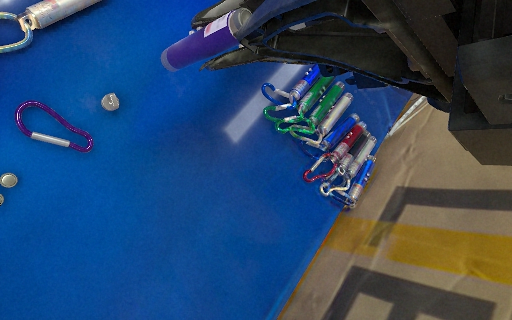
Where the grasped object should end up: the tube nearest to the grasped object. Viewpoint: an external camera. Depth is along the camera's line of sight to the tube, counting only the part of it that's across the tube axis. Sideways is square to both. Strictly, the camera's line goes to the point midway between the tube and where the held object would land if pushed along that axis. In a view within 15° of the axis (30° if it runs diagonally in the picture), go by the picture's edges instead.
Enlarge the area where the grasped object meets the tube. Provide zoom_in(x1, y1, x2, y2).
zoom_in(190, 0, 290, 100)
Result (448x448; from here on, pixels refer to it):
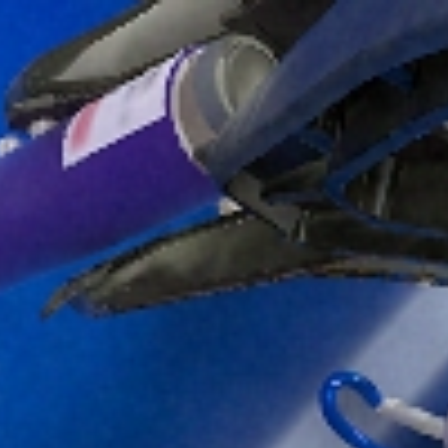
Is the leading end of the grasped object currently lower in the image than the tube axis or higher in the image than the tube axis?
higher
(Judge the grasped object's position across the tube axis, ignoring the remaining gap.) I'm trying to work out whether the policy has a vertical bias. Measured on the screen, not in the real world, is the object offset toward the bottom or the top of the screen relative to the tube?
Top
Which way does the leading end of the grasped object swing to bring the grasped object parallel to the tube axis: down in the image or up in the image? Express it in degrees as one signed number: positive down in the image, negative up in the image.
5
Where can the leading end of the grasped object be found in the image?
(228, 94)
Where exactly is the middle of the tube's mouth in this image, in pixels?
(226, 117)
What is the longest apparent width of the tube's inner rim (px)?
127 px
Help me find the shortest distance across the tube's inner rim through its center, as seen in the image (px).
89 px
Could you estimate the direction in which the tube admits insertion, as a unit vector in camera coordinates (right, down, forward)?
[-0.63, 0.02, 0.78]
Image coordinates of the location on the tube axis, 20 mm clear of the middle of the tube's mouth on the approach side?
(376, 38)
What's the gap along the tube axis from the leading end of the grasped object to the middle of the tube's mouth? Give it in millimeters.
2 mm
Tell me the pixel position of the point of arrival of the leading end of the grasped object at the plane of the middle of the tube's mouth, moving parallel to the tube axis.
(212, 103)
